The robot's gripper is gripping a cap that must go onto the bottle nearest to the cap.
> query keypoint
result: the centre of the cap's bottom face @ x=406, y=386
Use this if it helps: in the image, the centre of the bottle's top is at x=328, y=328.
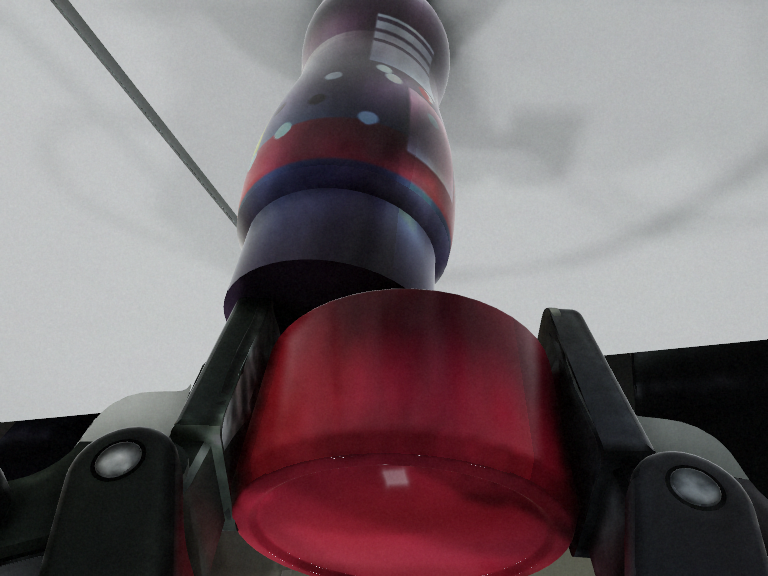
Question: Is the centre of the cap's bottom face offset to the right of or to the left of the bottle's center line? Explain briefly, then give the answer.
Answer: Leading end at x=406, y=386, bottle at x=328, y=328
Gap along the axis ≈ 11.3 mm
Pushed straight on, it lands at x=409, y=335
Its miss has a component of 81.5 px to the right
Scale that way ≈ 5.01 px/mm
Offset = 81.5 / 5.01 = 16.3 mm
=> Right

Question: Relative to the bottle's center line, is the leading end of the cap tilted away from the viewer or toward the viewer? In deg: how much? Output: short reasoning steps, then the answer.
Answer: Leading end at x=406, y=386
20 mm back along its center line: x=400, y=491
If it were straight, that would be at x=398, y=498
The difference has a component of 5.7 px toward the viewer
At about 1.97 px/mm, that's 5.7 / 1.97 = 2.9 mm
Its rear end leans asin(2.9 / 20) = 8° that way, so its leading end points away from the viewer
=> Away, 8°

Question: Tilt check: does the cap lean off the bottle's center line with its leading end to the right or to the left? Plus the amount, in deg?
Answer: 0°
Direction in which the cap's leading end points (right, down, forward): [0.08, -0.69, 0.72]
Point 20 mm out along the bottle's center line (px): x=310, y=422
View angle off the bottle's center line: 57°
